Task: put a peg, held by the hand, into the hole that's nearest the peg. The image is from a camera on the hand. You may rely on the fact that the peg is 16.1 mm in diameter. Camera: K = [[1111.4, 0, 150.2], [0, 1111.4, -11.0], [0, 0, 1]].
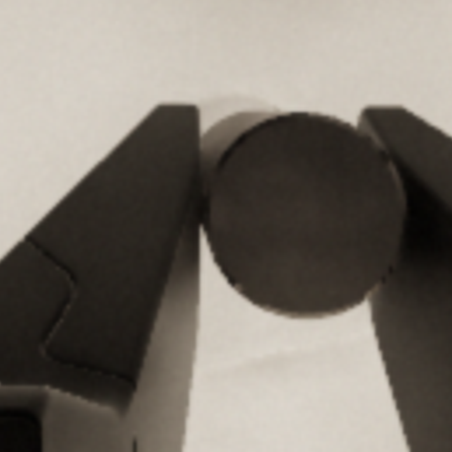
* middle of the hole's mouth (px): [234, 147]
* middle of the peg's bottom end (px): [254, 176]
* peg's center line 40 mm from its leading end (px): [292, 205]
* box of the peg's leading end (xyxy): [188, 110, 320, 243]
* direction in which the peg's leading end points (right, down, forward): [0.01, 0.10, 0.99]

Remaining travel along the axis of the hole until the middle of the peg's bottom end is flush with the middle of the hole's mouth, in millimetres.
Hard to tell when looking along the axis: probably 22 to 39 mm. A side view would help.
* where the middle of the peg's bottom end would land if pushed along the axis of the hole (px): [224, 132]

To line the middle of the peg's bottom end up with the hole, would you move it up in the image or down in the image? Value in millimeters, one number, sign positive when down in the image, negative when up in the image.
2

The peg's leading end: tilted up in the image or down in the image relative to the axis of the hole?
down
